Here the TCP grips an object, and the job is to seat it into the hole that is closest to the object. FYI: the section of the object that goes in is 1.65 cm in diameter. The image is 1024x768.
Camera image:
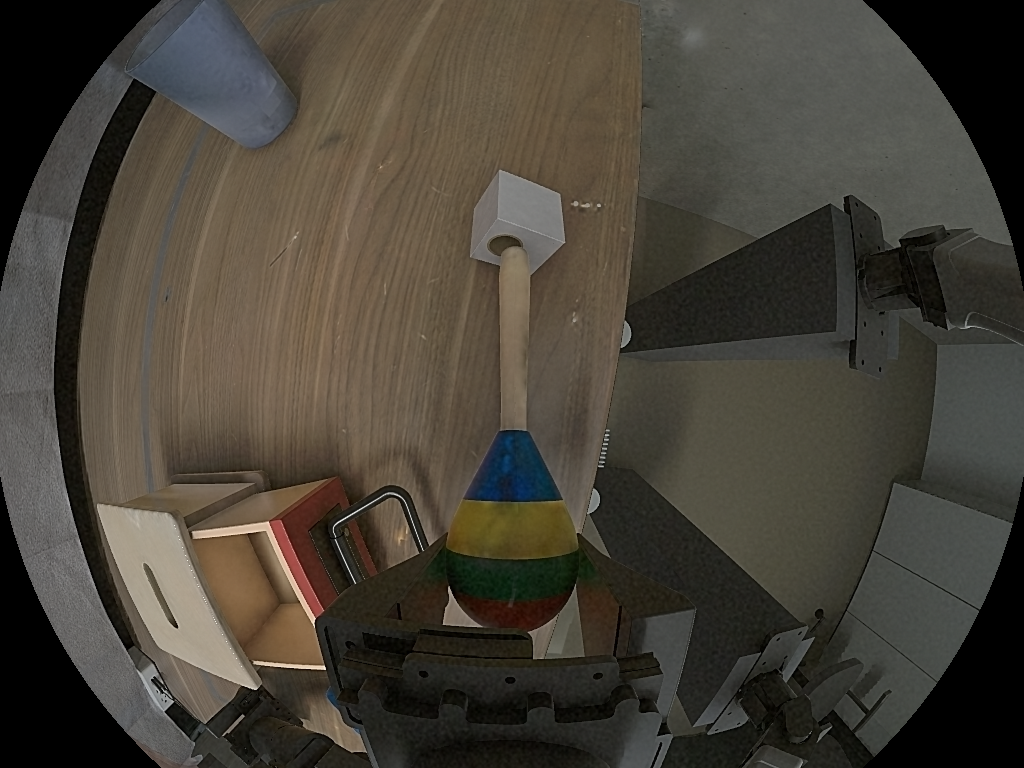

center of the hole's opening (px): (505, 245)
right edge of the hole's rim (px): (520, 246)
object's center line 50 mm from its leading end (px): (514, 332)
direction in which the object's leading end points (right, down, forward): [0.01, -0.96, 0.28]
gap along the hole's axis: 0.0015 m
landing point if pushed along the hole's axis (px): (515, 249)
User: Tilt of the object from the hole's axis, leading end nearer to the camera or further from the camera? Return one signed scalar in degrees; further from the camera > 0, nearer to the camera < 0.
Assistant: -1
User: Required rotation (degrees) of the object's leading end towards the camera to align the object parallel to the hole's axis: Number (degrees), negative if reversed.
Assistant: -1
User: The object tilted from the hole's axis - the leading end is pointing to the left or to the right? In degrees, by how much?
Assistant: 0 degrees
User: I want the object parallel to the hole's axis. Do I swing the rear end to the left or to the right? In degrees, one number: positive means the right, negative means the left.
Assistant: 0
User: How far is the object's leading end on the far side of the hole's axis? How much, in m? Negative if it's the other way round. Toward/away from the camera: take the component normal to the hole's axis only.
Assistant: 0.0035
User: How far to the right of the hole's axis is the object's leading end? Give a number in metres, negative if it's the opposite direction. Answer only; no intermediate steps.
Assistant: 0.0056
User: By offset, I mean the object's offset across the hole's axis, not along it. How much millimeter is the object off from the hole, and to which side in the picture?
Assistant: 5.6 mm to the right
